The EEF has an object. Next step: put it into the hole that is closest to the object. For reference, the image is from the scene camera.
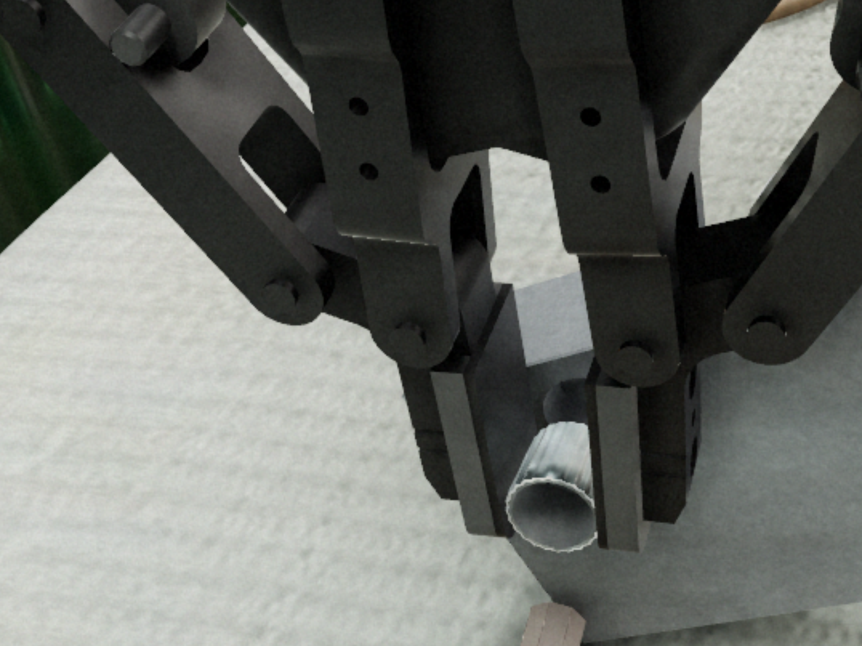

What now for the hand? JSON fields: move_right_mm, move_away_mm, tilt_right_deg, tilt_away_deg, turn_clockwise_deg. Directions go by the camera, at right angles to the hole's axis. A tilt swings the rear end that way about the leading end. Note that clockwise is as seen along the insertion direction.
{"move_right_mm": 0.1, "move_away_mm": -0.1, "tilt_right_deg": 1, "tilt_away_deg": 6, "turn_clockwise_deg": 0}
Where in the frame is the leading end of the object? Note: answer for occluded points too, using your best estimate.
[576, 454]
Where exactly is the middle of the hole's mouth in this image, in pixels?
[590, 415]
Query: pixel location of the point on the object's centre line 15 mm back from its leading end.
[554, 512]
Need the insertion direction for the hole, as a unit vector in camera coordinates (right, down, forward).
[0.23, -0.67, 0.70]
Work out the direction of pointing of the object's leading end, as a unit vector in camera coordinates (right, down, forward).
[0.22, -0.60, 0.77]
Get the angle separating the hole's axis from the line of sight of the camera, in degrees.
45°
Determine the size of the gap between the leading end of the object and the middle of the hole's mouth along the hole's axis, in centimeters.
0.98 cm
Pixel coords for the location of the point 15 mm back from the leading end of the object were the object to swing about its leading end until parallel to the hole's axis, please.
[553, 519]
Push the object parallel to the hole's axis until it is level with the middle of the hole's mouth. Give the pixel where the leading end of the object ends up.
[589, 416]
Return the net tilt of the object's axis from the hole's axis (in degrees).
6°
